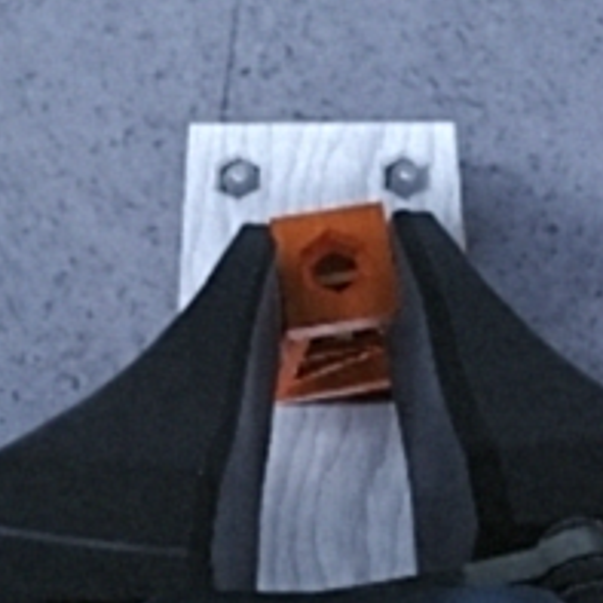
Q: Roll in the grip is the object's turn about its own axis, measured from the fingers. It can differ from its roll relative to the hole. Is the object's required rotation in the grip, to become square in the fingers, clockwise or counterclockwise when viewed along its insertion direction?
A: Clockwise

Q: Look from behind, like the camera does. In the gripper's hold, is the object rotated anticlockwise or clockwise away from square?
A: It's rotated anticlockwise by 9 degrees.

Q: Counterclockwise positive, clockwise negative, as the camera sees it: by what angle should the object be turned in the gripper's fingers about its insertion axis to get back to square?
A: -9°

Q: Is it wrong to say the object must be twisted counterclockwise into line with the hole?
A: Yes

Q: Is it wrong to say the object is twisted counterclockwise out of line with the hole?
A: No

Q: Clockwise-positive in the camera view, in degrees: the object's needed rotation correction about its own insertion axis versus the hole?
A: 9°

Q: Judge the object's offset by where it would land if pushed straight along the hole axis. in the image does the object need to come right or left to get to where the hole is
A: left

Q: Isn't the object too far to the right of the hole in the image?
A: Yes

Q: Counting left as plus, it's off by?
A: -2.0 mm
